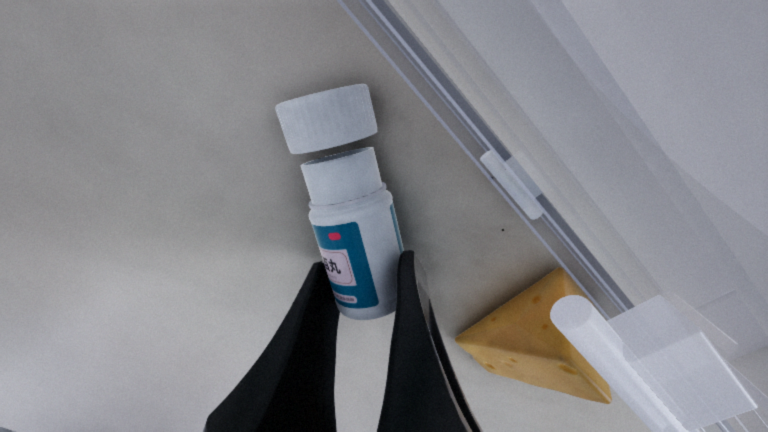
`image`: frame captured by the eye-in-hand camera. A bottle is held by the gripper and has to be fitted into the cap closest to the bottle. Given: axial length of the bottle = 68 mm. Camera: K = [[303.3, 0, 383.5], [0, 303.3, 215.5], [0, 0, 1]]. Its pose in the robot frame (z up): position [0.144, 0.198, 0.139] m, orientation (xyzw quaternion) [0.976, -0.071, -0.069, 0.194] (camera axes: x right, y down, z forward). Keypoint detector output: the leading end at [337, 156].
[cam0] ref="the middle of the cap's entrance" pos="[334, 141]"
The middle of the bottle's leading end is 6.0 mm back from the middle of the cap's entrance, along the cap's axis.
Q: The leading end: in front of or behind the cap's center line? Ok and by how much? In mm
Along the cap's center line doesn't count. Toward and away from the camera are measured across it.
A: Can't tell exactly from this view: somewhere between 13.0 mm in front and 4.0 mm behind. I'd look again from closer, or from another side.
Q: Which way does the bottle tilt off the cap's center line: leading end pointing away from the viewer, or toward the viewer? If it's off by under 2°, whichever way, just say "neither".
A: Away
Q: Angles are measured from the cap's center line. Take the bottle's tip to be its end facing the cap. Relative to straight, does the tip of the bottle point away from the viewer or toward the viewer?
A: away
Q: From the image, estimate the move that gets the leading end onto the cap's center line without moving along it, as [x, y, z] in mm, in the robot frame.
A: [1.0, 0.1, 1.4]
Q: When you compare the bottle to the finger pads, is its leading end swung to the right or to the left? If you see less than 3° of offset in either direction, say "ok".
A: ok
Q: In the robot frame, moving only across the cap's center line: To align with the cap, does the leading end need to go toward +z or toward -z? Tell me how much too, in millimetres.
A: 1.4 mm +z
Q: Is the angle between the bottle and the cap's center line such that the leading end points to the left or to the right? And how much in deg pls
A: 1° right
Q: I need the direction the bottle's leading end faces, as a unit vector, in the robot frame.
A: [-0.07, 0.99, -0.07]
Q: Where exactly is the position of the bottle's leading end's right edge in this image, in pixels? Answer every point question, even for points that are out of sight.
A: [373, 147]
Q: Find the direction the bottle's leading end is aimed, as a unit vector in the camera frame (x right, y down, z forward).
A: [-0.22, -0.93, -0.29]
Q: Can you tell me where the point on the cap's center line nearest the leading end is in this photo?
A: [338, 156]
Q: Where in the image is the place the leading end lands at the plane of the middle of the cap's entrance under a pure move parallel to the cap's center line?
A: [333, 141]
